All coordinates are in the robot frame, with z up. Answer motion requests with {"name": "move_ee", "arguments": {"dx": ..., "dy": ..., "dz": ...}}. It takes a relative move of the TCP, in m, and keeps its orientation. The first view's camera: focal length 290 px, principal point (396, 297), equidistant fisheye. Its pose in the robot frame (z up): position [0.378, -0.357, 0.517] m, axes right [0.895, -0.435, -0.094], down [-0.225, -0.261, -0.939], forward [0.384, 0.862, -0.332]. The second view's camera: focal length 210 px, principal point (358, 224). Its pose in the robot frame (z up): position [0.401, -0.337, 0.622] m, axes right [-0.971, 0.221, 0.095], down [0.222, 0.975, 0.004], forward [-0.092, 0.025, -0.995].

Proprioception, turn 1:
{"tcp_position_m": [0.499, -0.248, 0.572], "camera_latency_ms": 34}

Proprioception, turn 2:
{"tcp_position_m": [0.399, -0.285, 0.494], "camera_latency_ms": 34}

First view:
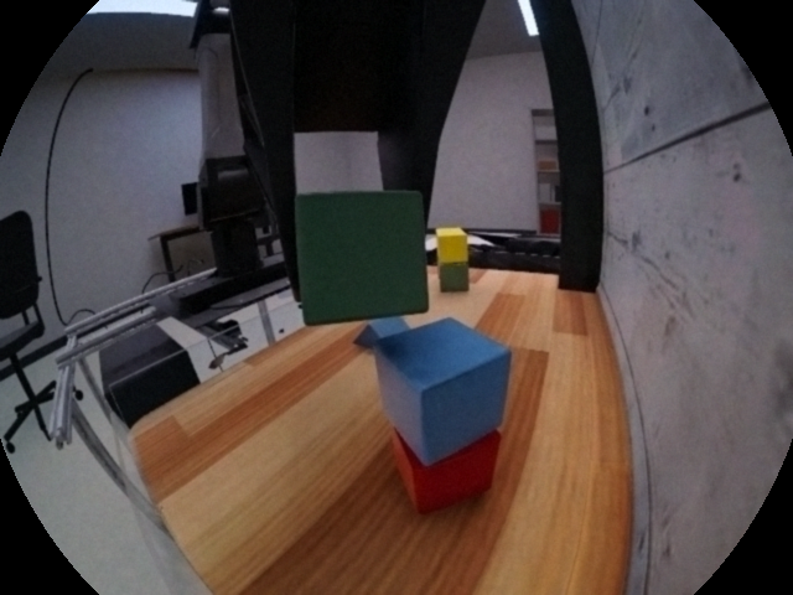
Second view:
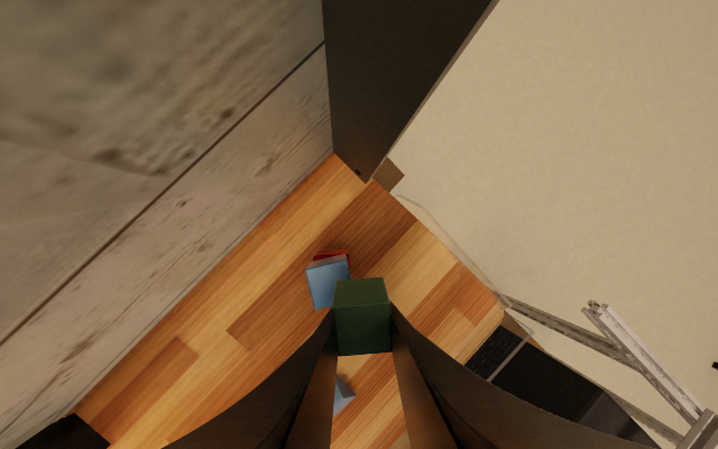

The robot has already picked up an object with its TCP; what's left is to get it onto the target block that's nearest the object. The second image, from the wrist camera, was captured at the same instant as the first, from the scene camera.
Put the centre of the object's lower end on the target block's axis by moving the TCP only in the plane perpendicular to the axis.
{"name": "move_ee", "arguments": {"dx": 0.018, "dy": -0.010, "dz": 0.000}}

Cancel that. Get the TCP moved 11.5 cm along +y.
{"name": "move_ee", "arguments": {"dx": 0.000, "dy": 0.115, "dz": 0.000}}

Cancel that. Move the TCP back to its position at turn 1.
{"name": "move_ee", "arguments": {"dx": 0.100, "dy": 0.037, "dz": 0.078}}
